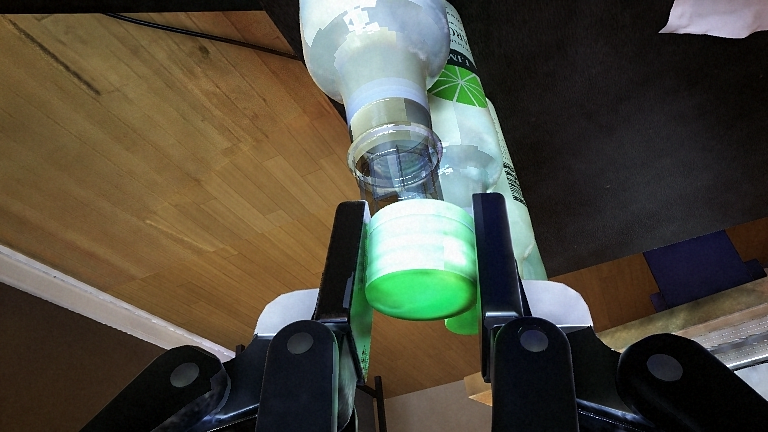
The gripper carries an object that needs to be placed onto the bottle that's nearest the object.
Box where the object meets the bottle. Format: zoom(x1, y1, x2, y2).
zoom(320, 140, 510, 330)
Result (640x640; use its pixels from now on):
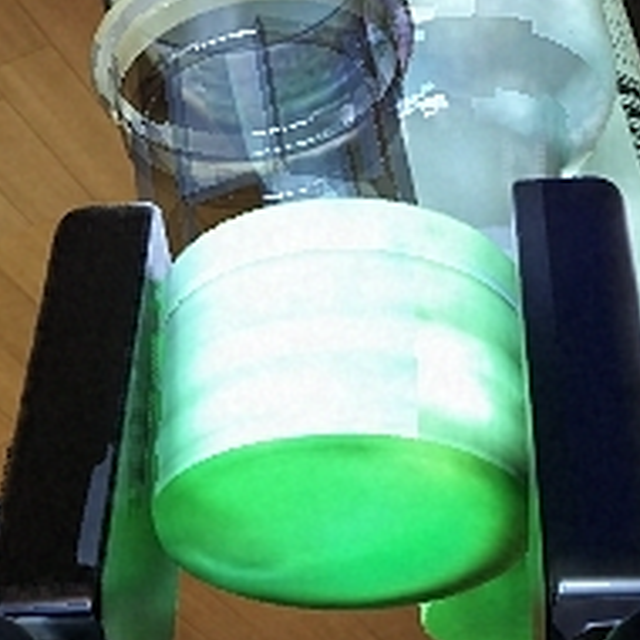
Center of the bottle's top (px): (283, 245)
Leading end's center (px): (342, 305)
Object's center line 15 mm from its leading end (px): (343, 496)
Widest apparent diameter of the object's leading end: 368 px
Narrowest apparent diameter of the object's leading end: 203 px
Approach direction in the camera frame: [-0.11, -0.81, 0.57]
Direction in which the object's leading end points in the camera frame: [0.03, -0.82, 0.57]
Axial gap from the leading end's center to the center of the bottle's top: 7 mm
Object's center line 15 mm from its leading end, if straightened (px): (376, 495)
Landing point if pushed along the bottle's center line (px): (326, 220)
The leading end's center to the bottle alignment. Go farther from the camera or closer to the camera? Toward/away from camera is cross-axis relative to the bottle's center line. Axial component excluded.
Farther
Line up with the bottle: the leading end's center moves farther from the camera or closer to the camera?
Farther
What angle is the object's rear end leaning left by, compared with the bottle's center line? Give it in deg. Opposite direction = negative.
8
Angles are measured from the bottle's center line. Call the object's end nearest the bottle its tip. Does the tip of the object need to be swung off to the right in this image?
No.
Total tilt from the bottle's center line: 8°
